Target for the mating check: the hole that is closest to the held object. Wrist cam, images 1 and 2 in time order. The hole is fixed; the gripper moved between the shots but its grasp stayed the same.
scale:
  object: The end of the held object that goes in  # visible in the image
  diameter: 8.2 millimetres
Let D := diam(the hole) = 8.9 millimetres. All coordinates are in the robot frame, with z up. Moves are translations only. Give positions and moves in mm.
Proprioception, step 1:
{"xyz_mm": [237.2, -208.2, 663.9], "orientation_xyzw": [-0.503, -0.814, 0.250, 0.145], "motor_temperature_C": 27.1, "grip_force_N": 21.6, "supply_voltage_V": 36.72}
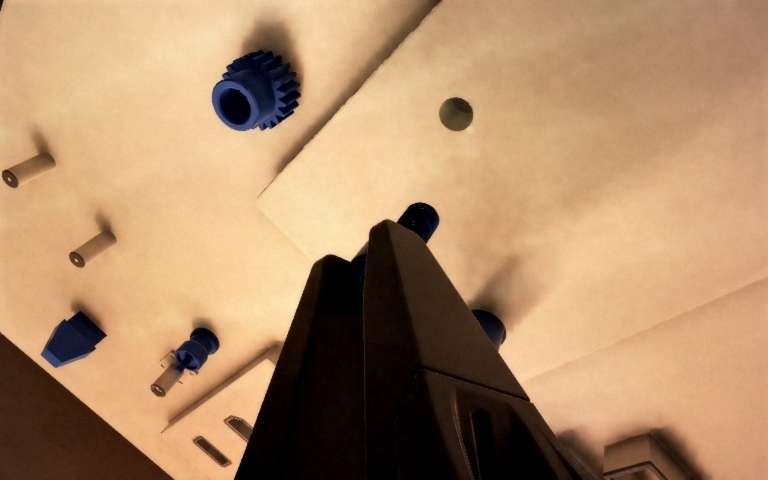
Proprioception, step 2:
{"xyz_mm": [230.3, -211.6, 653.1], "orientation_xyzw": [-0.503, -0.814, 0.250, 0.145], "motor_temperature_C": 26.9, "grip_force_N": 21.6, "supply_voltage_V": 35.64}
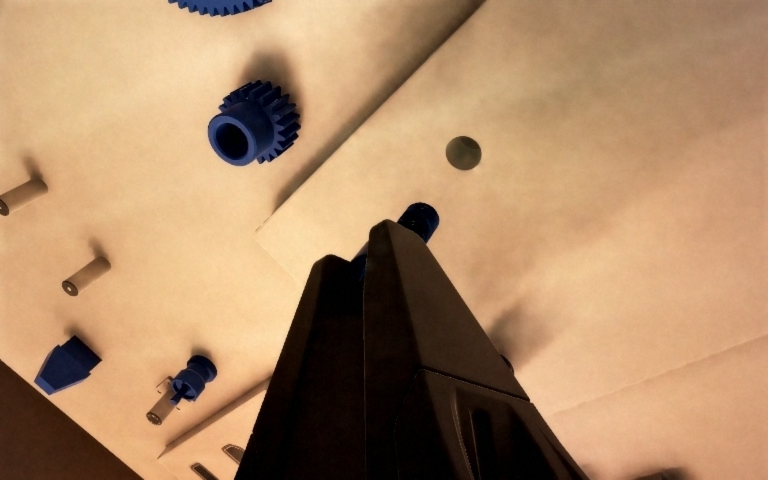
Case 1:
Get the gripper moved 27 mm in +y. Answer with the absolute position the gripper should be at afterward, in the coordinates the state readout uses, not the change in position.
[230.3, -184.6, 653.1]
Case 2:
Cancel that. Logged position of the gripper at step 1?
[237.2, -208.2, 663.9]
